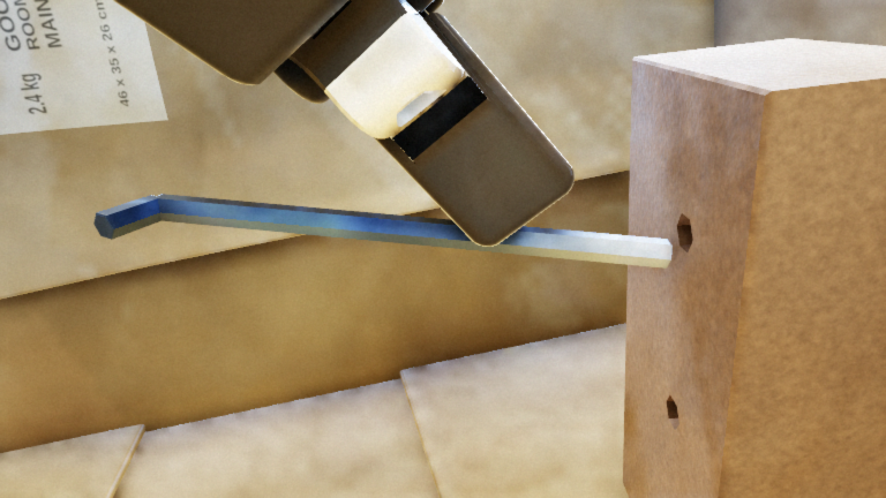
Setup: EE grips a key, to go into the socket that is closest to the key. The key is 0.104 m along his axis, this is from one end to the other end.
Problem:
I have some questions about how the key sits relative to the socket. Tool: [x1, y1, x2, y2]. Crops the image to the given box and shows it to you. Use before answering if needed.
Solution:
[500, 90, 750, 340]
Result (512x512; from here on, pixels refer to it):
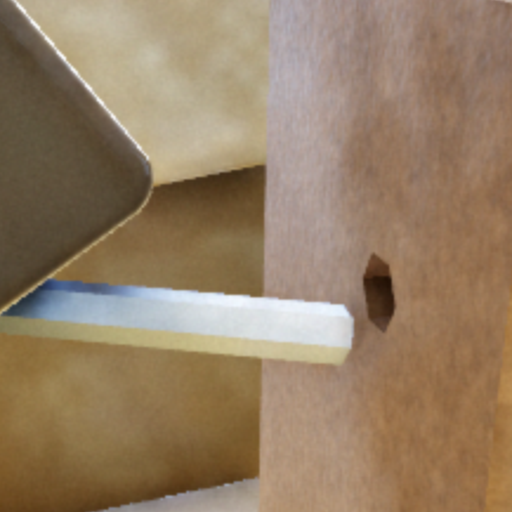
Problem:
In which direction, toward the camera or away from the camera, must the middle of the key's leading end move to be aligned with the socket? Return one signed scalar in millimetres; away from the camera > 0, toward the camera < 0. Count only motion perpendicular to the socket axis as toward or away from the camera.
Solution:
-3
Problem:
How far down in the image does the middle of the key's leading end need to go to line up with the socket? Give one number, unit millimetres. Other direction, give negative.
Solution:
-3
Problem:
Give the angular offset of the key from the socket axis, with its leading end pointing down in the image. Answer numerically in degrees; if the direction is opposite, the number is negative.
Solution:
11
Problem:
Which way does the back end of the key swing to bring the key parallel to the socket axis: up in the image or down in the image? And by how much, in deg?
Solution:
down, 11 deg
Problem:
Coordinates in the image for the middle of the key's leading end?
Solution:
(344, 335)
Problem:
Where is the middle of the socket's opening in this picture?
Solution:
(378, 292)
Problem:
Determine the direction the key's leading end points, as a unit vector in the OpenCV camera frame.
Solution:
[0.99, 0.09, -0.09]
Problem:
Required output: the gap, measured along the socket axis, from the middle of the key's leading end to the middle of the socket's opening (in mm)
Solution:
2 mm
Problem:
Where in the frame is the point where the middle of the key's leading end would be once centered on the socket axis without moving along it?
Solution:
(351, 295)
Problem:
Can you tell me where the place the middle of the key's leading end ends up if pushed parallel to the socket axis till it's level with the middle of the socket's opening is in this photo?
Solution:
(370, 332)
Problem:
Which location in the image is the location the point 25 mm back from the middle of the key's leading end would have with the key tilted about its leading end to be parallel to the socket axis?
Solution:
(65, 364)
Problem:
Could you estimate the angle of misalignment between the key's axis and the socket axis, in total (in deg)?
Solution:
12 deg
